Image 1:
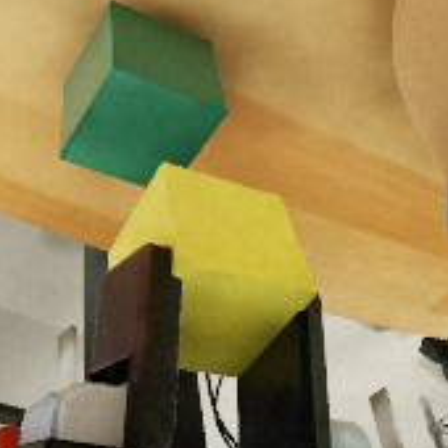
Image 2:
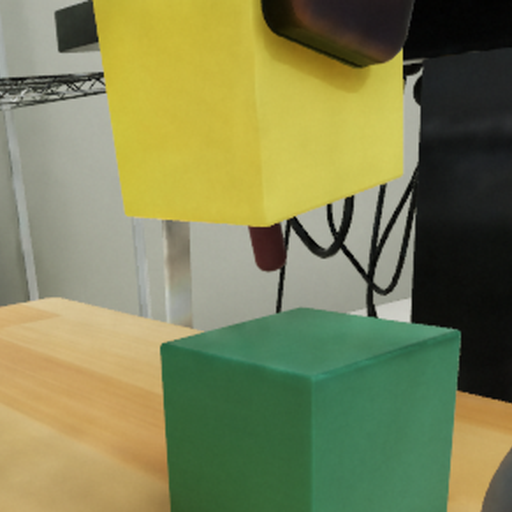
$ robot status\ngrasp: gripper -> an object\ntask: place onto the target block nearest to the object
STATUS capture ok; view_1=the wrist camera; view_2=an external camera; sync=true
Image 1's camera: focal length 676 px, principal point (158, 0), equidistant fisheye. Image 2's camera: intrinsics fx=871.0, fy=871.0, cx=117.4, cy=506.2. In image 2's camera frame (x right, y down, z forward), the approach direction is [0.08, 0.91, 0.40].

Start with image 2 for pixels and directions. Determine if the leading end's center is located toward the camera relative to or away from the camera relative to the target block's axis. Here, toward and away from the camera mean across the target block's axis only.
away

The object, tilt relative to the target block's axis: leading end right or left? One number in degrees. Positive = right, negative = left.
3.5

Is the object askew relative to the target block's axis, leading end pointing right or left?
right
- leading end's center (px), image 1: (193, 226)
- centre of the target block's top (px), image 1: (142, 137)
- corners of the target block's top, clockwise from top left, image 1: (112, 66), (231, 112), (168, 196), (56, 159)
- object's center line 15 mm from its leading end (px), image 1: (203, 275)
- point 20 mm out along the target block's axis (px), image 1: (148, 201)
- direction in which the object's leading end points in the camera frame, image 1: [-0.10, -0.40, 0.91]
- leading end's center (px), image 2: (260, 198)
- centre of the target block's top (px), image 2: (305, 336)
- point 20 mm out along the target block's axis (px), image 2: (306, 182)
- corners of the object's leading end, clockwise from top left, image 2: (123, 217), (256, 174), (405, 177), (266, 228)
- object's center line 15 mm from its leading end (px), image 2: (251, 85)
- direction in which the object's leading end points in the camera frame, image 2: [0.16, 0.86, 0.48]
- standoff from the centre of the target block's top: 17 mm
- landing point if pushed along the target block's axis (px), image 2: (262, 316)
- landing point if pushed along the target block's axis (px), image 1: (185, 172)
